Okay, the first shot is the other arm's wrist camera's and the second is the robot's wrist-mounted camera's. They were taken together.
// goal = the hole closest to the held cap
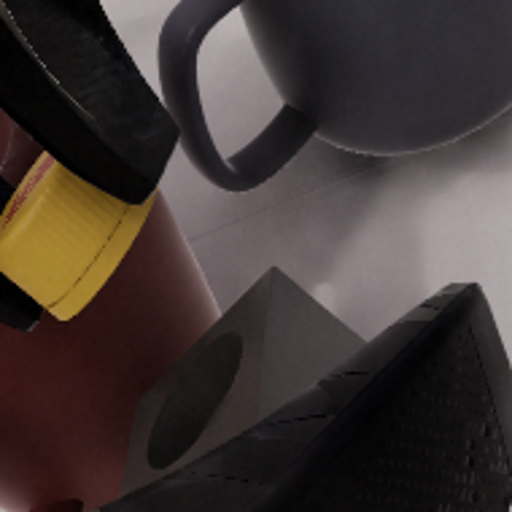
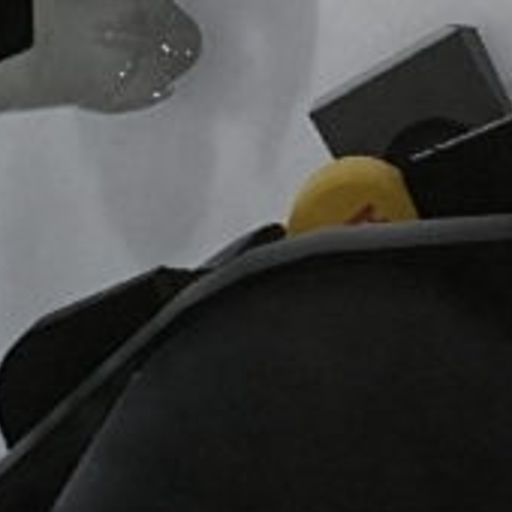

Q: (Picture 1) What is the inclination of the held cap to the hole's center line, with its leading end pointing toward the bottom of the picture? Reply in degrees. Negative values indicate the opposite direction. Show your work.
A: Leading end at [107, 245]
10 mm back along its center line: [64, 210]
If it were straight, that would be at [65, 208]
The difference has a component of 2.1 px toward the bottom of the picture
At about 5.74 px/mm, that's 2.1 / 5.74 = 0.4 mm
Its back end leans asin(0.4 / 10) = 2° that way, so its leading end points toward the top of the picture
=> -2

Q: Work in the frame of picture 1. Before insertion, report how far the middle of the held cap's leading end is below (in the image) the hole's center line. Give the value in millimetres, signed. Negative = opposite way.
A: -12.2

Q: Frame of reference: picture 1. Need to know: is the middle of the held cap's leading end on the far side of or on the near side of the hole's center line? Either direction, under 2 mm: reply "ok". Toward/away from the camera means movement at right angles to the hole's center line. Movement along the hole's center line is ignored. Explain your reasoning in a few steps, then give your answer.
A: Picture 1: leading end at [107, 245], hole at [193, 399]
Picture 2: leading end at [357, 222], hole at [437, 174]
Let g be the gap along the axis, d the offset away from picture 1's camera, and s the offset downward in picture 1
s ≈ -12.2 mm
In picture 1 it looks 27.7 mm out along the axis: 0.95 g + 0.31 d + 0.01 s = 27.7
In picture 2 it looks -21.3 mm across the axis (right is positive): 0.67 d + 0.75 s = -21.3
Solving: g = 35.2 mm, d = -18.1 mm
=> Near side
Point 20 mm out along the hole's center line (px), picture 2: [444, 194]
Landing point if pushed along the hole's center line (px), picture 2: [360, 181]
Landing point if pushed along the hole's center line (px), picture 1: [252, 366]
